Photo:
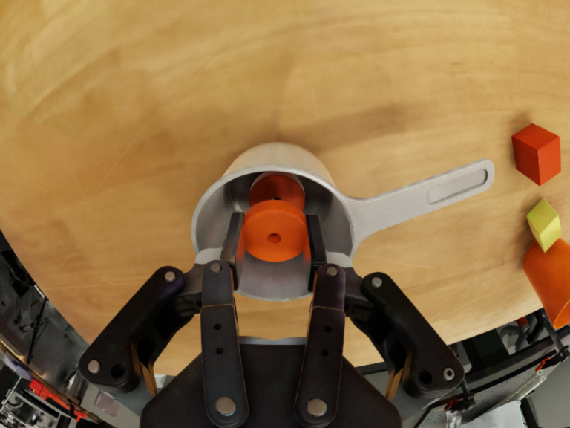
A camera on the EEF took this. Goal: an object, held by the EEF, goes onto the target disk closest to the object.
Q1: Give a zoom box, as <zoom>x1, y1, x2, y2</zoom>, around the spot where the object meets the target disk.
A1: <zoom>220, 170, 330, 280</zoom>
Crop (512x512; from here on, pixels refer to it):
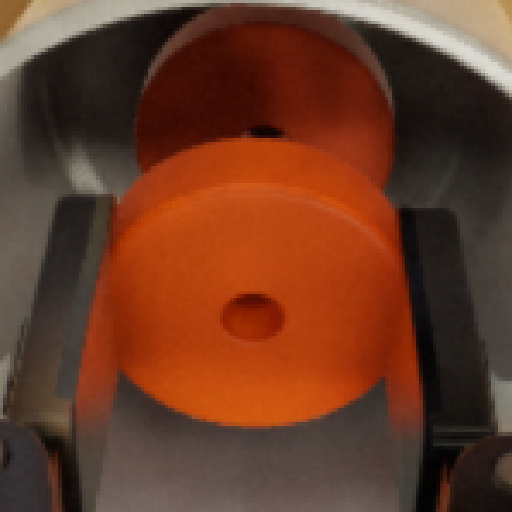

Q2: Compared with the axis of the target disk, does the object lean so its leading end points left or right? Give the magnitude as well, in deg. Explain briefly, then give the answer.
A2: Leading end at (255, 263)
10 mm back along its center line: (253, 318)
If it were straight, that would be at (250, 312)
The difference has a component of 3.5 px right
At about 8.76 px/mm, that's 3.5 / 8.76 = 0.4 mm
Its tail end leans asin(0.4 / 10) = 2° that way, so its leading end points left
Answer: 2° left

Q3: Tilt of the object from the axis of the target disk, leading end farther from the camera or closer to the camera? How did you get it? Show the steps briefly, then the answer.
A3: If it were straight, the object would be seen about 34° from end-on
It's seen about 39° from end-on
Its tail end leans 39 - 34 = 5° farther from the camera, so its leading end points closer to the camera
Answer: Closer
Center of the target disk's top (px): (264, 146)
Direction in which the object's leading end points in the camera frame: [-0.01, -0.59, 0.81]
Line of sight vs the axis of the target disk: 29°
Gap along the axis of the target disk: 28.7 mm
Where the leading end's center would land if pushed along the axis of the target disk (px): (265, 148)
